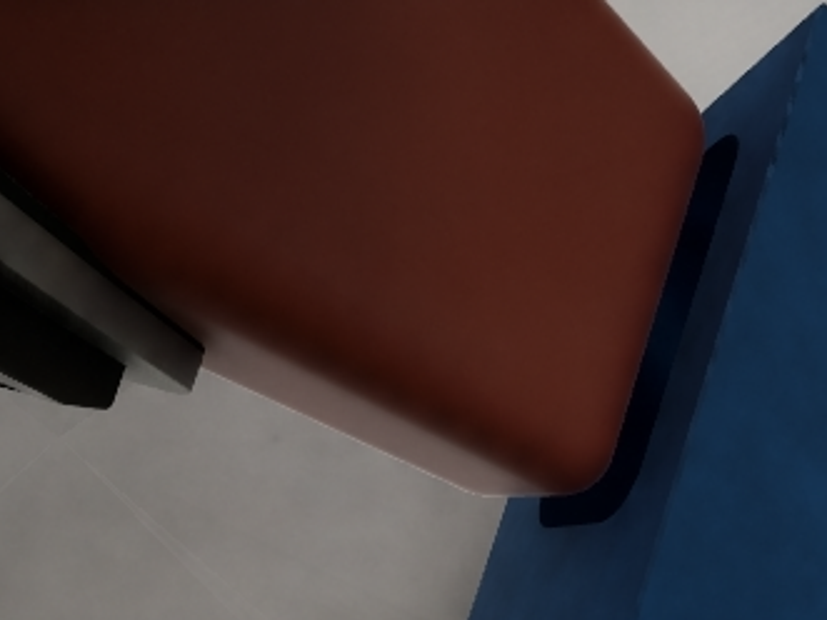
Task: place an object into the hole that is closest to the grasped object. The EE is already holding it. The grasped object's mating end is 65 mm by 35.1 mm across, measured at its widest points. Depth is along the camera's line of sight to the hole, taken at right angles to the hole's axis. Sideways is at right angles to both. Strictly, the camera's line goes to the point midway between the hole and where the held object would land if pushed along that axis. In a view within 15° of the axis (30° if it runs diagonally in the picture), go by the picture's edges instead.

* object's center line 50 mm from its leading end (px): (307, 104)
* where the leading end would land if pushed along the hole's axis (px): (639, 345)
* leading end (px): (604, 325)

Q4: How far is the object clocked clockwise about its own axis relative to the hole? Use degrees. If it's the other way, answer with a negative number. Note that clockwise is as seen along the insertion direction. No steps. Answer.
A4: -1

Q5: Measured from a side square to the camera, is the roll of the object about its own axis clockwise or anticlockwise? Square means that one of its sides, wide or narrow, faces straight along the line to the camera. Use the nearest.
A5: anticlockwise

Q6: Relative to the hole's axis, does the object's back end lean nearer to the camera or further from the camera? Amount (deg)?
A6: nearer, 12 degrees

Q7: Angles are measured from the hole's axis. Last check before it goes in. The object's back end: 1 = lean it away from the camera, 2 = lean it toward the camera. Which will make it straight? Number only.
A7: 1
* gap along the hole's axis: 6.9 mm
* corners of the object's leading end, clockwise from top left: (599, 194), (715, 140), (611, 490), (503, 493)

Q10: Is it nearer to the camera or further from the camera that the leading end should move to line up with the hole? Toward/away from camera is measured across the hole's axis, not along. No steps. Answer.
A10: further

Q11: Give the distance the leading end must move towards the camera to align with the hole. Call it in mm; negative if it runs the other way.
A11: -5.1
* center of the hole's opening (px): (629, 341)
